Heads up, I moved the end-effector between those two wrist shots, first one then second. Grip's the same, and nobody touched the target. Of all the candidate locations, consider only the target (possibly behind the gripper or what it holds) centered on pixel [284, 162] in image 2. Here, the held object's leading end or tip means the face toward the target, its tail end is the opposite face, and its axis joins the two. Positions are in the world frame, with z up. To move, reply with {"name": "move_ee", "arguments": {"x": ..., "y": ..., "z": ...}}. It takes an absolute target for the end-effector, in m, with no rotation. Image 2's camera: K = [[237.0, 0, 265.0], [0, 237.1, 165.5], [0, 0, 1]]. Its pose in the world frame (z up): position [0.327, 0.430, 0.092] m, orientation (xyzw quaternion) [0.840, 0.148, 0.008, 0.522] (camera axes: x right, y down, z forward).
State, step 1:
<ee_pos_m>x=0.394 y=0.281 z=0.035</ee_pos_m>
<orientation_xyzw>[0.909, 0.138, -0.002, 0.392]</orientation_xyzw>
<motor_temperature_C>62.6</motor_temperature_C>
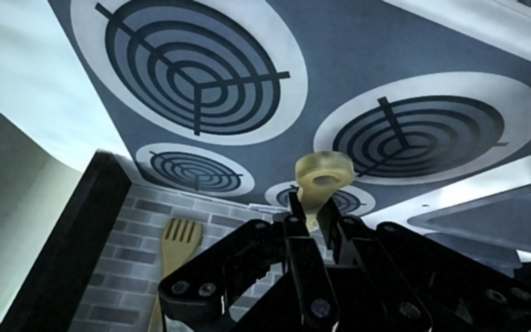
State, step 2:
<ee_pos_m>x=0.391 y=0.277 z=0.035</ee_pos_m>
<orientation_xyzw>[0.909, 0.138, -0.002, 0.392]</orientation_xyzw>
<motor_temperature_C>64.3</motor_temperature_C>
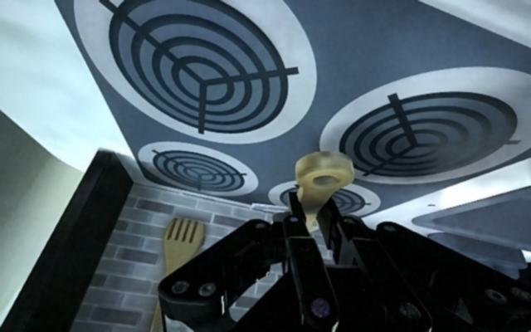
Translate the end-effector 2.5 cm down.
{"name": "move_ee", "arguments": {"x": 0.391, "y": 0.277, "z": 0.010}}
